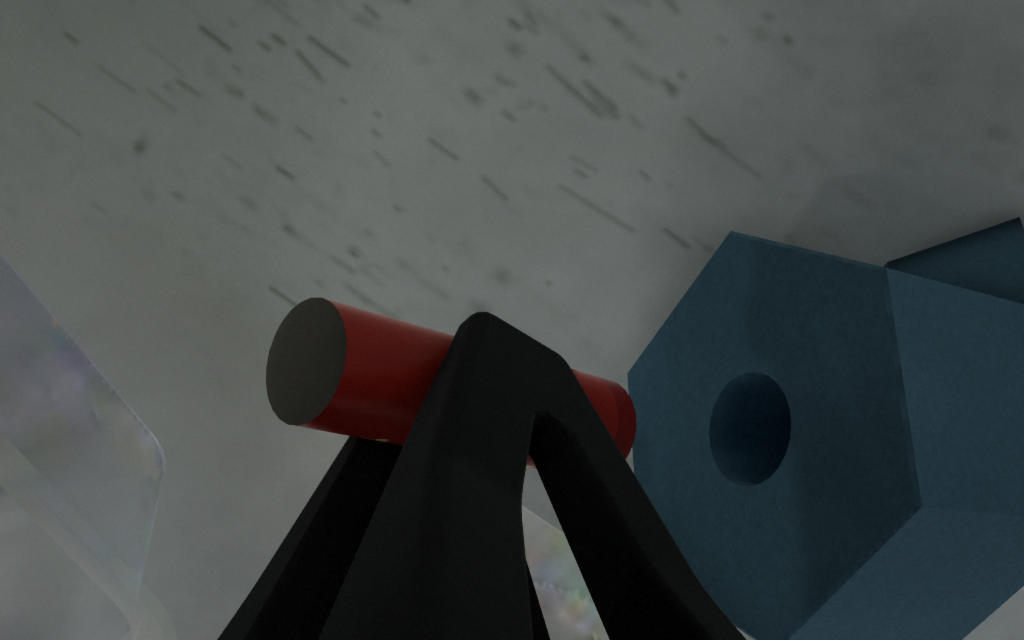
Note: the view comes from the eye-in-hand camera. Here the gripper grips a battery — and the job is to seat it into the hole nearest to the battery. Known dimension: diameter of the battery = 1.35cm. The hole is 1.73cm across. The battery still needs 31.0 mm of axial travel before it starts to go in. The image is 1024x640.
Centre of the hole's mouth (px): (748, 428)
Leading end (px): (601, 429)
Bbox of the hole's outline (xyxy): [709, 372, 791, 486]
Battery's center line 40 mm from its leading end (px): (373, 376)
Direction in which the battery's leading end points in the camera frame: [0.68, 0.21, 0.70]
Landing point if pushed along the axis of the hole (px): (767, 451)
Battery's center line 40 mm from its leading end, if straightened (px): (325, 394)
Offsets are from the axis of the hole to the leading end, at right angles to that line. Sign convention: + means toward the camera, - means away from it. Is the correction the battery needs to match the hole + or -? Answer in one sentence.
The correction is -.
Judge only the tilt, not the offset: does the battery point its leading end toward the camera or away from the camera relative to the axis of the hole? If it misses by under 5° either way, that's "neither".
Away
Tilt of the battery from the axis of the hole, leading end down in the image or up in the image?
Down
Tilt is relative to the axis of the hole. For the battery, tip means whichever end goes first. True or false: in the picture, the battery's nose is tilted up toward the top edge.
False
